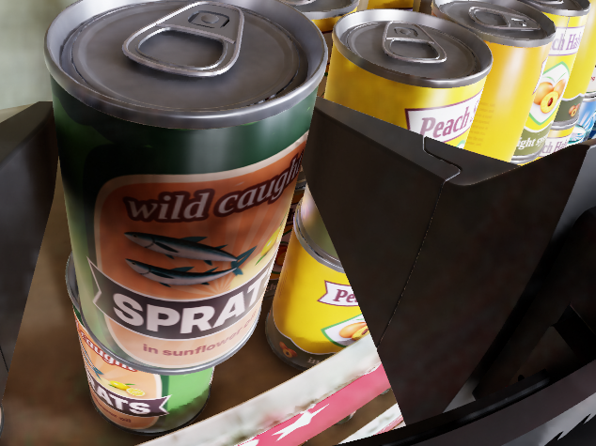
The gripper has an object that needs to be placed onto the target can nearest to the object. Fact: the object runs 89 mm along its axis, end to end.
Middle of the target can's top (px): [149, 268]
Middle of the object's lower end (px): [170, 297]
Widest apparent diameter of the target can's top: 169 px
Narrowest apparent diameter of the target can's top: 125 px
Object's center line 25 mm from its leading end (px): [173, 247]
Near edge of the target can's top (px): [146, 338]
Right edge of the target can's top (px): [234, 267]
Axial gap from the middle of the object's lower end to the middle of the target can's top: 2 mm
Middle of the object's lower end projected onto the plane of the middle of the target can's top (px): [170, 300]
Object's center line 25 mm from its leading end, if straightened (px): [172, 244]
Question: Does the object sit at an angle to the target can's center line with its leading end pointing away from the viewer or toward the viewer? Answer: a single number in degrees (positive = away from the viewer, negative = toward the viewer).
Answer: 3
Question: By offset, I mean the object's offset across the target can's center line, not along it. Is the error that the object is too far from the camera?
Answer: No
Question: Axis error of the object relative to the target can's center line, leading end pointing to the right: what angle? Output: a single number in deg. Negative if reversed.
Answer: -1
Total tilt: 3°
